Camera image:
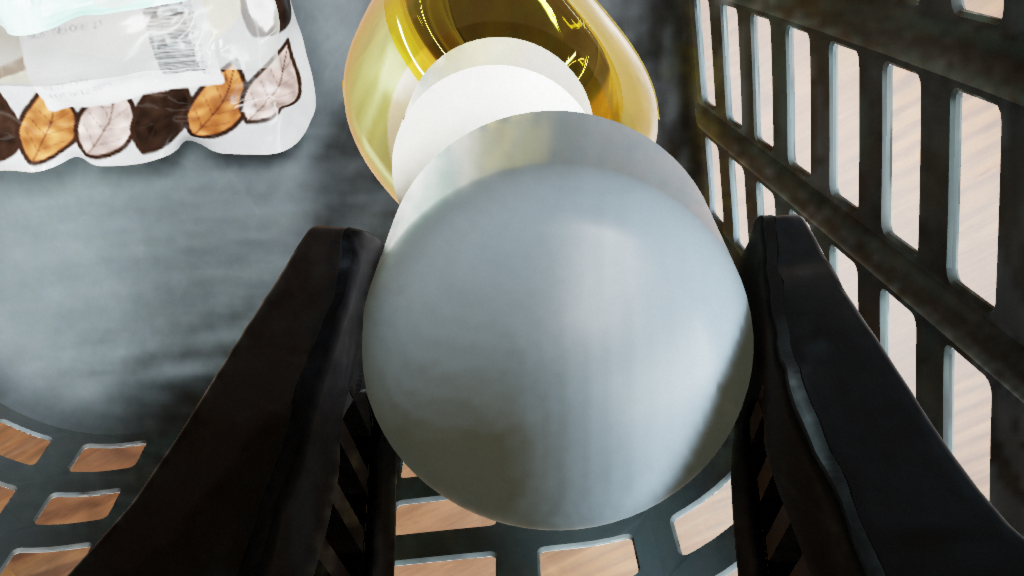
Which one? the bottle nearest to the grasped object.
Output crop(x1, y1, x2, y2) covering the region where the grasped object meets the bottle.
crop(210, 0, 730, 520)
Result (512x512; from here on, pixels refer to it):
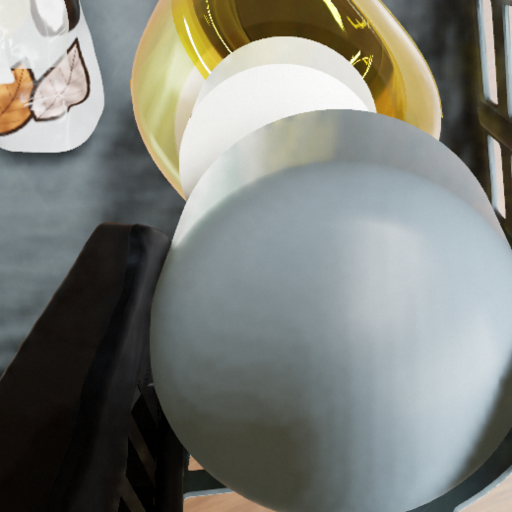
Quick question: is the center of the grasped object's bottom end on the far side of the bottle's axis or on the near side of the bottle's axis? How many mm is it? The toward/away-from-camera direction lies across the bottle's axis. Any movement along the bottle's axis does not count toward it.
2 mm to the far side
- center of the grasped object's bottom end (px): [337, 271]
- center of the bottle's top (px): [281, 169]
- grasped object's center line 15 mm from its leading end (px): [339, 329]
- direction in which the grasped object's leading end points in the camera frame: [0.02, -0.36, 0.93]
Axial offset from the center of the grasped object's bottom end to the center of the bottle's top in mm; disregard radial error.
Can't tell exactly from nearly end-on: probably 26 to 41 mm. A side view would help.
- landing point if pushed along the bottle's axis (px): [331, 184]
